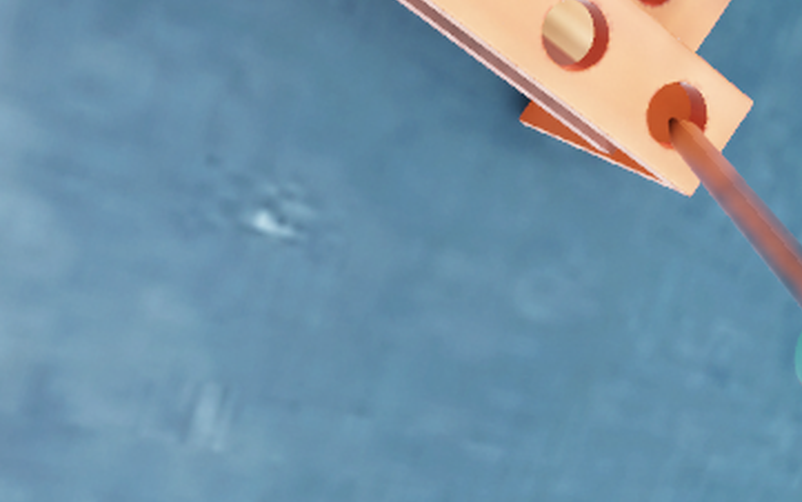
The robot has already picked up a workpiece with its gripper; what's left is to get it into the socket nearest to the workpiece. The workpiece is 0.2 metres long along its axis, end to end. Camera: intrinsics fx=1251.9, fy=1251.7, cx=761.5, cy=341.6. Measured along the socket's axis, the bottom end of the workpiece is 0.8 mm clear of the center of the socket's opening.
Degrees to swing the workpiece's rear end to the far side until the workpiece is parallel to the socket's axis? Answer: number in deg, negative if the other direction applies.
6
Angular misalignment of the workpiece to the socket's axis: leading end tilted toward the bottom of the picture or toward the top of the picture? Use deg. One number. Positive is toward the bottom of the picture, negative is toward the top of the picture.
-12
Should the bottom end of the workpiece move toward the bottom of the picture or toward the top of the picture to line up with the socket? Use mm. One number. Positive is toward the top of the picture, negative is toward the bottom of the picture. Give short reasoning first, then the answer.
Leading end at (672, 122), socket at (678, 115)
Gap along the axis ≈ 0.8 mm
Pushed straight in, it lands at (671, 121)
Its miss has a component of 7.6 px toward the bottom of the picture
Scale that way ≈ 5.35 px/mm
Offset = 7.6 / 5.35 = 1.4 mm
So: 1.4
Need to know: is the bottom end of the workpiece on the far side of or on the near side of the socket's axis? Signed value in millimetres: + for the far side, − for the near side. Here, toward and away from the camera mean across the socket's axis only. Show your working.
Leading end at (672, 122), socket at (678, 115)
Gap along the axis ≈ 0.8 mm
Pushed straight in, it lands at (671, 121)
Its miss has a component of 4.9 px to the near side
Scale that way ≈ 4.79 px/mm
Offset = 4.9 / 4.79 = 1.0 mm
So: -1.0
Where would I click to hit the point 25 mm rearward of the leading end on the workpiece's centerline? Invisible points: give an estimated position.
(709, 166)
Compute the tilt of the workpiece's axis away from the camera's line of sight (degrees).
23
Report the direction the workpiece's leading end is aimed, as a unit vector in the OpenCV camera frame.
[-0.31, -0.45, 0.84]
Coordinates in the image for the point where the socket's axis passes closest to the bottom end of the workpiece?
(679, 116)
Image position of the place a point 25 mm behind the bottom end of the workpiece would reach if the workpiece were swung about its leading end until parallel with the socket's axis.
(733, 142)
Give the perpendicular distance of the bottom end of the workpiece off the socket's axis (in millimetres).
1.7
